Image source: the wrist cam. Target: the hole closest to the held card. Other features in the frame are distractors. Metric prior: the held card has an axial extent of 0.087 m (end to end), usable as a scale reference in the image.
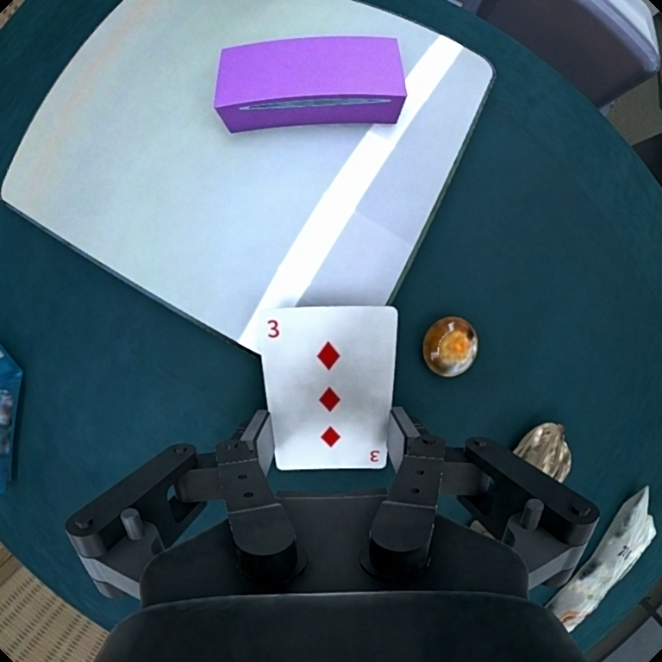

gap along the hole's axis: 92.4 mm
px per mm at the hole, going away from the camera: 1.2
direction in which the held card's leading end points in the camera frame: [-0.02, -0.94, -0.34]
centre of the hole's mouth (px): [314, 102]
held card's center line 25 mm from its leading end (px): [328, 363]
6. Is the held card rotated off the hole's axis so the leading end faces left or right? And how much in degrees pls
0.8° right
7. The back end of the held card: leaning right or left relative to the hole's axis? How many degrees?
0.8° left
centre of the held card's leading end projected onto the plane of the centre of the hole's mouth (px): [319, 104]
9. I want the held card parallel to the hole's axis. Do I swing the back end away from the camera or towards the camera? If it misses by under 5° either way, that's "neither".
towards
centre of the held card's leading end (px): [327, 307]
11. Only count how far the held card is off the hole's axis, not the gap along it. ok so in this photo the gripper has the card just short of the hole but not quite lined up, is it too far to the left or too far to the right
too far to the right
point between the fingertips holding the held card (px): [330, 430]
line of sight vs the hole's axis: 54.7°
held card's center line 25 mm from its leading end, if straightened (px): [329, 368]
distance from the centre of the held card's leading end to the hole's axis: 2.5 mm
